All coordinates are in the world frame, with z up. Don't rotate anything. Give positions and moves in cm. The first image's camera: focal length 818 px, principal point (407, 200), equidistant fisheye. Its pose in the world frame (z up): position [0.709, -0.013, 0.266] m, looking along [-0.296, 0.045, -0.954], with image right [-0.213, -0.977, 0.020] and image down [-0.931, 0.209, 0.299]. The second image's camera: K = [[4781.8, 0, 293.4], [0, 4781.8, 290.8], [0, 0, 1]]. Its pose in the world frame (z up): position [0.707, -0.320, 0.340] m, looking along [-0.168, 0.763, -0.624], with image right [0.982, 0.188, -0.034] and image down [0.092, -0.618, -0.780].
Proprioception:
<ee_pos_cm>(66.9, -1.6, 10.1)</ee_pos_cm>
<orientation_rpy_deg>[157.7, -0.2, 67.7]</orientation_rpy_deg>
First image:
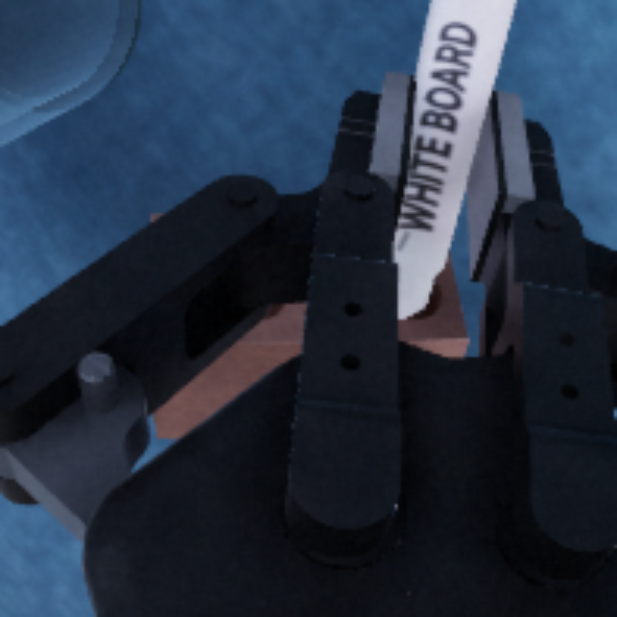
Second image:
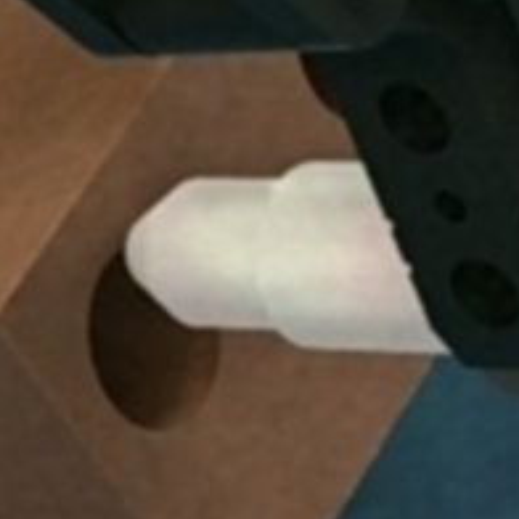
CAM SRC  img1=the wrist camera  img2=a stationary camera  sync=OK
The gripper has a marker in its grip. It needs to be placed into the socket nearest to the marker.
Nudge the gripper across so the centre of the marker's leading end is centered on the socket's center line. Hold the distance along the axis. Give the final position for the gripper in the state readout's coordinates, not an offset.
(67.1, -2.0, 9.5)
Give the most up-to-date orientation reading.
[157.7, -0.2, 67.7]
